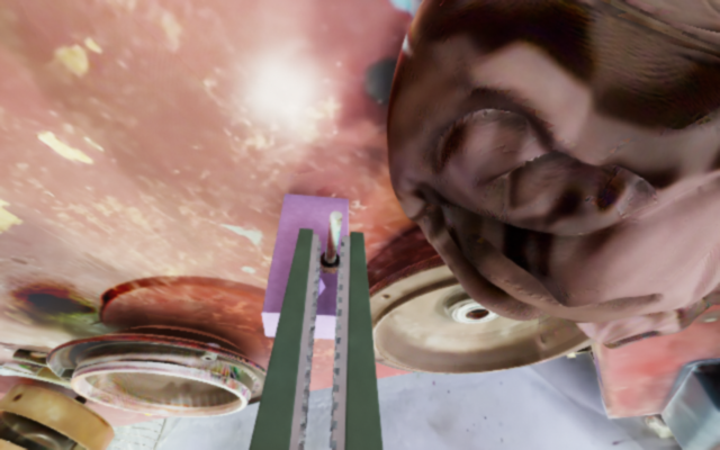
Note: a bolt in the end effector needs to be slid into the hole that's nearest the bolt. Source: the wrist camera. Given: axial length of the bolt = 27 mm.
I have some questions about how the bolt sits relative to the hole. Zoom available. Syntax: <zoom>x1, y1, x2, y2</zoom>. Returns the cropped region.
<zoom>250, 170, 420, 340</zoom>
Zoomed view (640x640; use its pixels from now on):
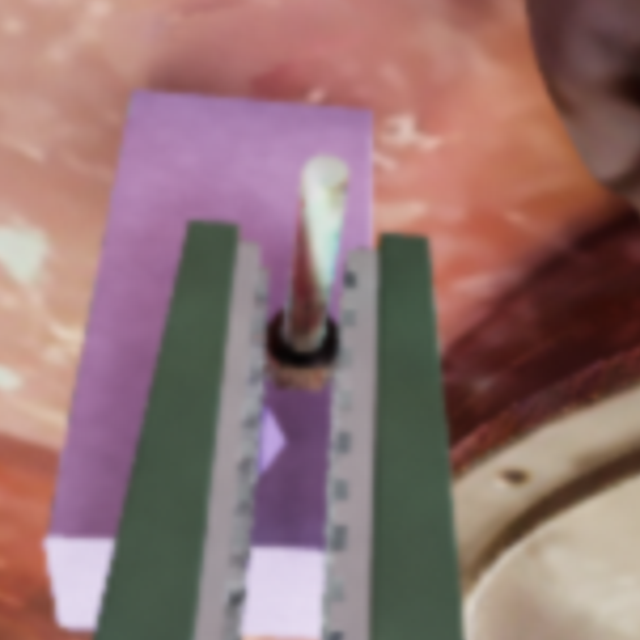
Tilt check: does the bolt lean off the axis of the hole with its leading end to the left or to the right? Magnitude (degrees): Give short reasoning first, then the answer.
Leading end at (300, 360)
20 mm back along its center line: (312, 224)
If it were straight, that would be at (313, 234)
The difference has a component of 2.1 px to the left
At about 11.0 px/mm, that's 2.1 / 11.0 = 0.2 mm
Its back end leans asin(0.2 / 20) = 1° that way, so its leading end points to the right
Answer: 1 deg right
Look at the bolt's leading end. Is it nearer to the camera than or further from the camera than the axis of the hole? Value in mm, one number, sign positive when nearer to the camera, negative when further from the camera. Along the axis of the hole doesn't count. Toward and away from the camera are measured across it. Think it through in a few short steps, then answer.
Leading end at (300, 360), hole at (240, 438)
Gap along the axis ≈ 19.4 mm
Pushed straight in, it lands at (289, 458)
Its miss has a component of 16.6 px nearer to the camera
Scale that way ≈ 7.68 px/mm
Offset = 16.6 / 7.68 = 2.2 mm
Answer: 2.2
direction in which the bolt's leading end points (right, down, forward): [-0.12, 0.71, 0.70]
